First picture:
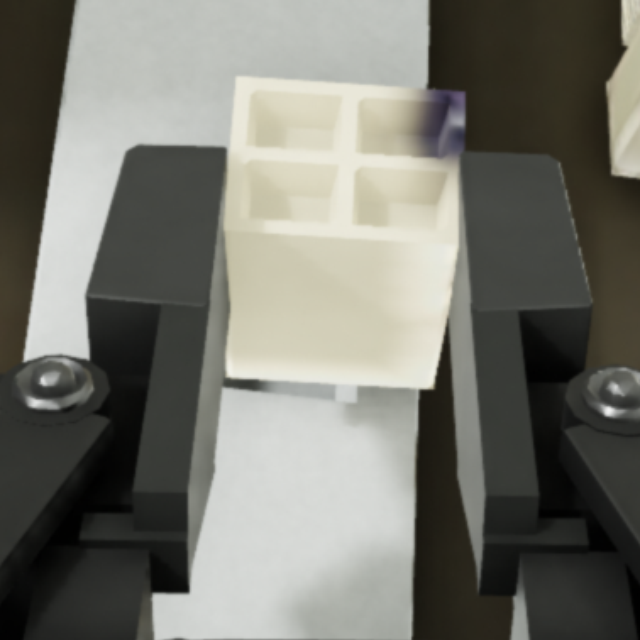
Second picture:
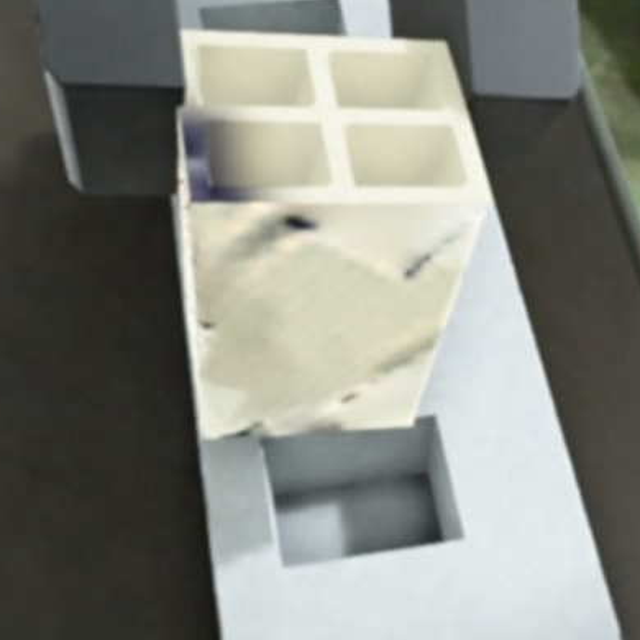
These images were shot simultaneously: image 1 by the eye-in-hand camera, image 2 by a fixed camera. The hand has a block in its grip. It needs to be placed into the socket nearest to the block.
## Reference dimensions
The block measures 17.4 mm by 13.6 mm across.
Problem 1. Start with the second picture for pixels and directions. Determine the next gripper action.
Swing the block's upper end 8 degrees to the left, pivoting on its leading end. Move the block 4.7 mm to the right and 4.9 mm toward the viewer. Then push it straight in.

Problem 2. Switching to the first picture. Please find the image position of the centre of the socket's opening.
[264, 322]

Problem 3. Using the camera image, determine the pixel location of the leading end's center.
[334, 312]

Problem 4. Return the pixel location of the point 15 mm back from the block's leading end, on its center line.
[342, 221]

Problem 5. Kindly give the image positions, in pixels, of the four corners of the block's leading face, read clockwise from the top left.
[237, 237], [436, 249], [433, 389], [226, 377]

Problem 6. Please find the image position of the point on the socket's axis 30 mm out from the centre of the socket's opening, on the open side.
[322, 153]

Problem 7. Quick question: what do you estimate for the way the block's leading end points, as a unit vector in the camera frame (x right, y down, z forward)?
[-0.09, 0.49, 0.87]

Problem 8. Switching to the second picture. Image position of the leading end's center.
[299, 363]

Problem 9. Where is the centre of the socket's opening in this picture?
[360, 488]

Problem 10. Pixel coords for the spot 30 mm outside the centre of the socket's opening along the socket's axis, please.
[357, 271]

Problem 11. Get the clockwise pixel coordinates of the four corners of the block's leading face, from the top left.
[186, 301], [385, 296], [413, 425], [202, 438]

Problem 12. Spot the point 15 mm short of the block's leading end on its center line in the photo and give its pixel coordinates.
[315, 229]

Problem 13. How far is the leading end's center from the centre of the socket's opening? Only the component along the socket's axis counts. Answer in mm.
13.8 mm

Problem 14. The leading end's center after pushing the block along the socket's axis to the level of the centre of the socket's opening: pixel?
[309, 447]

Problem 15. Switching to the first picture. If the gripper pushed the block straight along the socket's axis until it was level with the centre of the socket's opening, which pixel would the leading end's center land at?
[306, 379]

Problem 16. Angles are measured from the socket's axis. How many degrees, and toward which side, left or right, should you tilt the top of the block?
8 degrees, right

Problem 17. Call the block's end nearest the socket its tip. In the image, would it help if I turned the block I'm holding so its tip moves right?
No
